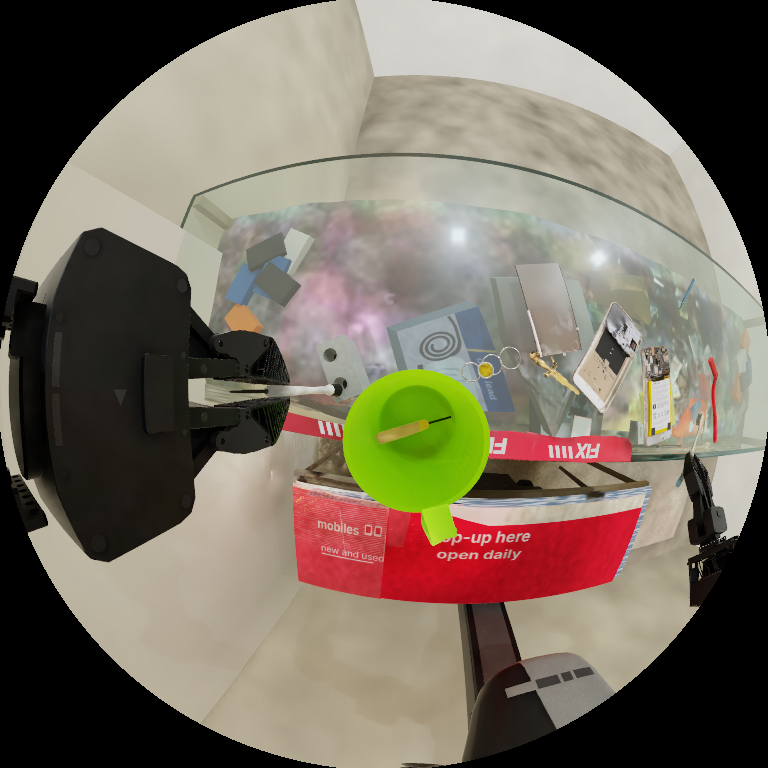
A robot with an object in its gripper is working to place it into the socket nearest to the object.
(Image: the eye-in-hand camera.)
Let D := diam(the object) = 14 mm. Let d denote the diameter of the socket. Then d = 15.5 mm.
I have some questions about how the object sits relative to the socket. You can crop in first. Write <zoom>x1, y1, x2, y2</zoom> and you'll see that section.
<zoom>290, 350, 390, 450</zoom>
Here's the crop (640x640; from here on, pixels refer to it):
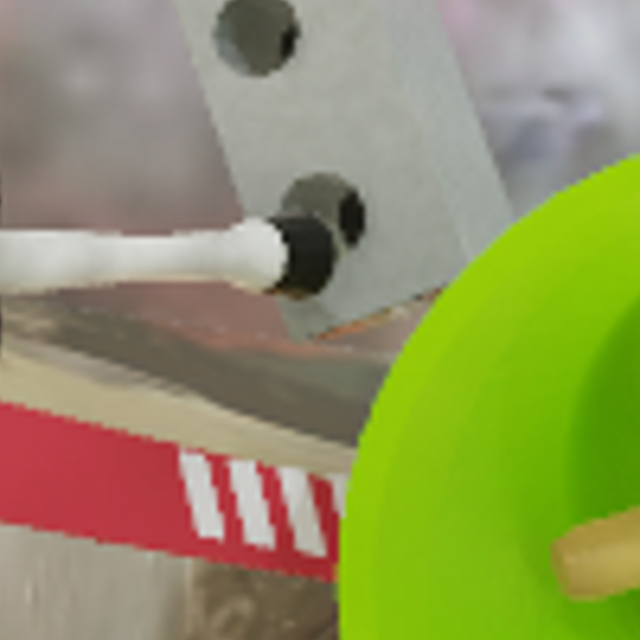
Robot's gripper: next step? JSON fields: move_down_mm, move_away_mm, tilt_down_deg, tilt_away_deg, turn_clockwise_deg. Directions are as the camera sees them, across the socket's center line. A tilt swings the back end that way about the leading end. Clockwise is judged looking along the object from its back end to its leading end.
{"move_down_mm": -5.9, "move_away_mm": 2.2, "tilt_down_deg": 1, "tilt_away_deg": -15, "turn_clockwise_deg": 0}
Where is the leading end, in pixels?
(302,254)
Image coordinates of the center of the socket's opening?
(321,218)
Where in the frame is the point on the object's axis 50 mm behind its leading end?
(100,259)
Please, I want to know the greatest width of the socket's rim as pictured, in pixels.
93 px
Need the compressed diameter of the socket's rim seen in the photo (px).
87 px
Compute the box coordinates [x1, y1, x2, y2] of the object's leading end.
[265, 210, 340, 299]
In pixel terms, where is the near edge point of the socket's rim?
(365,217)
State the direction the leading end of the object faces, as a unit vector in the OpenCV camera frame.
[0.39, 0.01, 0.92]
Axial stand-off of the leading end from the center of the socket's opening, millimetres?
Unclear at this size: probably 2 to 32 mm. A closer look would help.
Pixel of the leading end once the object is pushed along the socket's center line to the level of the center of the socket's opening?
(333,253)
